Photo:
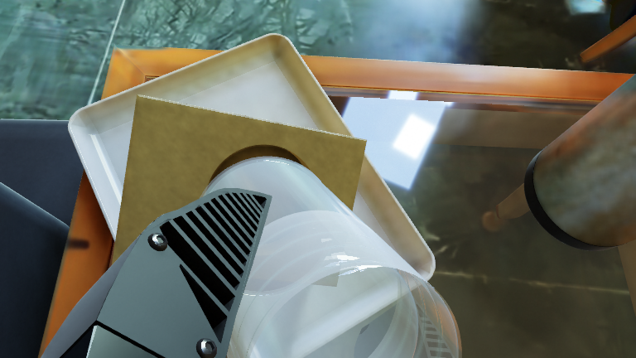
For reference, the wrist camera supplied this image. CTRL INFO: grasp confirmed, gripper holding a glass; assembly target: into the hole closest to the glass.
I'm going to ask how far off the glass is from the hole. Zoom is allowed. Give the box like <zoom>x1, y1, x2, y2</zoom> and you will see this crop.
<zoom>90, 38, 410, 358</zoom>
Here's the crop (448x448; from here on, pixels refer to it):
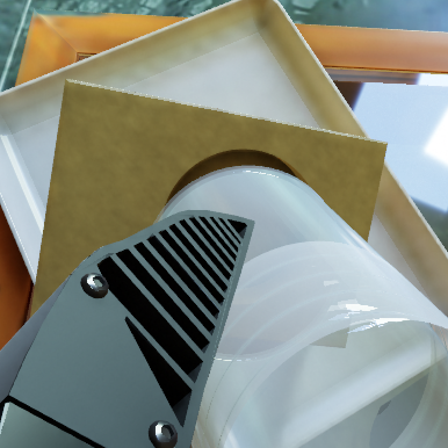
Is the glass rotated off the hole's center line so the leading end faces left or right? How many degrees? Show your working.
Leading end at (246, 265)
50 mm back along its center line: (277, 314)
If it were straight, that would be at (273, 315)
The difference has a component of 3.6 px right
At about 3.79 px/mm, that's 3.6 / 3.79 = 0.9 mm
Its back end leans asin(0.9 / 50) = 1° that way, so its leading end points left
Answer: left, 1°
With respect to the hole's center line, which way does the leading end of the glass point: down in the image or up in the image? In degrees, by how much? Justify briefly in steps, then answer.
Leading end at (246, 265)
50 mm back along its center line: (277, 314)
If it were straight, that would be at (273, 315)
The difference has a component of 0.8 px up in the image
At about 3.66 px/mm, that's 0.8 / 3.66 = 0.2 mm
Its back end leans asin(0.2 / 50) = 0° that way
Answer: 0°
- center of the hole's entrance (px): (243, 228)
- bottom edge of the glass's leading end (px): (248, 360)
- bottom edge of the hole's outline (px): (244, 304)
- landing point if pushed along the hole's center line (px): (226, 228)
